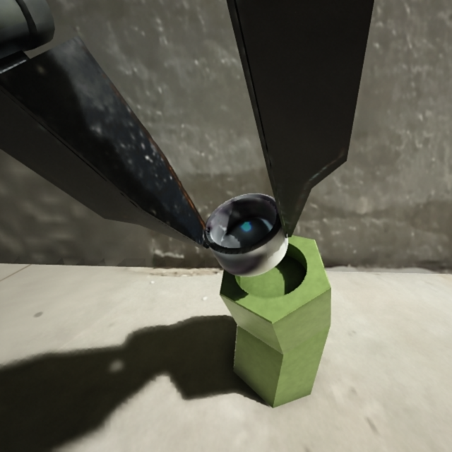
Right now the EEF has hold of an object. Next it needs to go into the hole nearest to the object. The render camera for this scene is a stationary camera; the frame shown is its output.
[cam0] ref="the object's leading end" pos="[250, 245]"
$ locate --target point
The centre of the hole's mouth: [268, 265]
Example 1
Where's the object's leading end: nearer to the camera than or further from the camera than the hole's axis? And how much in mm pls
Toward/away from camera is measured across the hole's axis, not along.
Further, 3.5 mm

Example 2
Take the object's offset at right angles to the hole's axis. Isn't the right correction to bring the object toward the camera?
Yes

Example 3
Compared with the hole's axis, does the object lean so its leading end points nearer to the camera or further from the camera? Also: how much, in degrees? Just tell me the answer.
Further, 7 degrees

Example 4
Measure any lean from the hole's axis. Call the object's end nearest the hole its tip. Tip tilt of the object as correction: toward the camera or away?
As correction, the tip should be tilted 7° toward the camera.

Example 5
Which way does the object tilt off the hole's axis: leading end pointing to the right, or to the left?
Right

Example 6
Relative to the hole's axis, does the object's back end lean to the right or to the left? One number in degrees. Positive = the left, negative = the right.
2

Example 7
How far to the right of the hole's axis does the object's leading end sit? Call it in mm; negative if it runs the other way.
-4.6

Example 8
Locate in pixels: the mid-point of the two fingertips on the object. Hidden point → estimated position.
[245, 237]

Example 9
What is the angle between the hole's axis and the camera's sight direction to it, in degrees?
40 degrees

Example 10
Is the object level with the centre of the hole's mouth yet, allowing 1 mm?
No

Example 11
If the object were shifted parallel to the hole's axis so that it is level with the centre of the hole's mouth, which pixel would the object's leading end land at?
[256, 262]

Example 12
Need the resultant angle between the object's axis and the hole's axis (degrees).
8 degrees
